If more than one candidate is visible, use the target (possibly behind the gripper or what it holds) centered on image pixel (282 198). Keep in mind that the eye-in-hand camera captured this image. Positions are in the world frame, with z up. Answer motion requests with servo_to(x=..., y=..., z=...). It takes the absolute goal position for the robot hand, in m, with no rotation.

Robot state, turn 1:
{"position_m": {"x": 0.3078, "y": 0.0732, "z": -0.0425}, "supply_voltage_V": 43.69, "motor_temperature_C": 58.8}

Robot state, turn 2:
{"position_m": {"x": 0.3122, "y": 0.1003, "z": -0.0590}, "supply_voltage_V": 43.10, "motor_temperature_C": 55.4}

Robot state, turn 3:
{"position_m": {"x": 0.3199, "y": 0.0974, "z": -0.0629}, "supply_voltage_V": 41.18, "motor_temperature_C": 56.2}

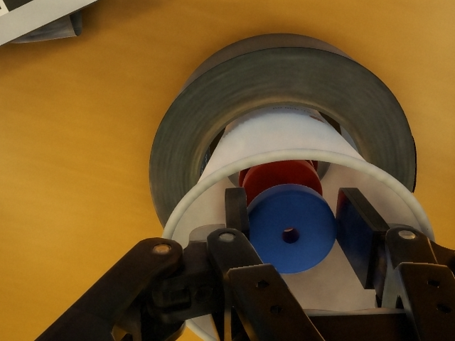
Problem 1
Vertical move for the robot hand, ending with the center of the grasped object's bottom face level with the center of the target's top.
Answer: servo_to(x=0.3199, y=0.0974, z=-0.0850)

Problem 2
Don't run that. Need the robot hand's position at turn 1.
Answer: {"x": 0.3078, "y": 0.0732, "z": -0.0425}

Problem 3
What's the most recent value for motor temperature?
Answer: 56.2 C
